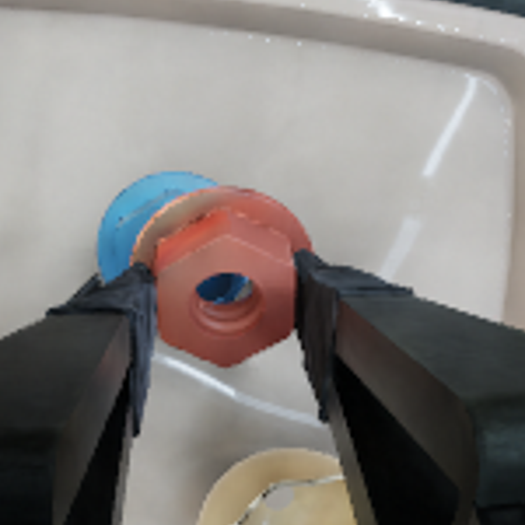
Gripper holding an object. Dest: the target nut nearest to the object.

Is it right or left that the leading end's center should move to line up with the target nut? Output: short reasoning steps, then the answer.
Leading end at (222, 269), target nut at (173, 261)
Gap along the axis ≈ 14.9 mm
Pushed straight on, it lands at (220, 253)
Its miss has a component of 47.0 px right
Scale that way ≈ 4.91 px/mm
Offset = 47.0 / 4.91 = 9.6 mm
So: left
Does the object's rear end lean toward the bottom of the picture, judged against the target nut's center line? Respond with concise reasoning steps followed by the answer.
Leading end at (222, 269)
10 mm back along its center line: (225, 297)
If it were straight, that would be at (224, 282)
The difference has a component of 15.4 px toward the bottom of the picture
At about 5.57 px/mm, that's 15.4 / 5.57 = 2.8 mm
Its rear end leans asin(2.8 / 10) = 16° that way, so its leading end points toward the top of the picture
So: yes
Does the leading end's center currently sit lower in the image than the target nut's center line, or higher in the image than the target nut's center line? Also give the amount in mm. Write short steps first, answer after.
Leading end at (222, 269), target nut at (173, 261)
Gap along the axis ≈ 14.9 mm
Pushed straight on, it lands at (220, 253)
Its miss has a component of 7.8 px toward the top of the picture
Scale that way ≈ 4.81 px/mm
Offset = 7.8 / 4.81 = 1.6 mm
So: 1.6 mm higher
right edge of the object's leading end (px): (314, 268)
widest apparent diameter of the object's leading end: 185 px
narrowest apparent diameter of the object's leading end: 162 px
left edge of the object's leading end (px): (129, 270)
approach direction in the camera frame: [0.05, -0.17, 0.98]
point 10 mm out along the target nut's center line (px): (171, 271)
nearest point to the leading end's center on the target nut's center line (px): (170, 277)
